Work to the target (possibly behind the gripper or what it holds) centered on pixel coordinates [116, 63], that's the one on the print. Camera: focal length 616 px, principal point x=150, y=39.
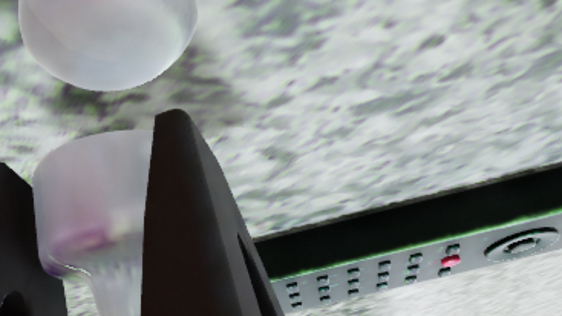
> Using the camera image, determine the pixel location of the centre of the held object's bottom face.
x=115, y=162
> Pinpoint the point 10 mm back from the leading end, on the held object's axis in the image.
x=124, y=235
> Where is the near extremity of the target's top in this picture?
x=111, y=27
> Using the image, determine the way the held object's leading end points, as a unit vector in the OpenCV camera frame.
[-0.15, -0.83, 0.54]
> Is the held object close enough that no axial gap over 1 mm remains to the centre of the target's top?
no
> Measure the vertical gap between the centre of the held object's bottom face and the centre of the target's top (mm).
17
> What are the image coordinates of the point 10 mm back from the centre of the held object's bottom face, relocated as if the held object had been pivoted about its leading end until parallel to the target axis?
x=124, y=231
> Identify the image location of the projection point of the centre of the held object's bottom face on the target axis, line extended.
x=130, y=160
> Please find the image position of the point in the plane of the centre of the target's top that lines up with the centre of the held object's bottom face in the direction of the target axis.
x=103, y=65
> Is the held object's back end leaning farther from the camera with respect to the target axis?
yes
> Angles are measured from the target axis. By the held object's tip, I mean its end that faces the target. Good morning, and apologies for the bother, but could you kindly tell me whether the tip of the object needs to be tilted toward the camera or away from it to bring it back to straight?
Away
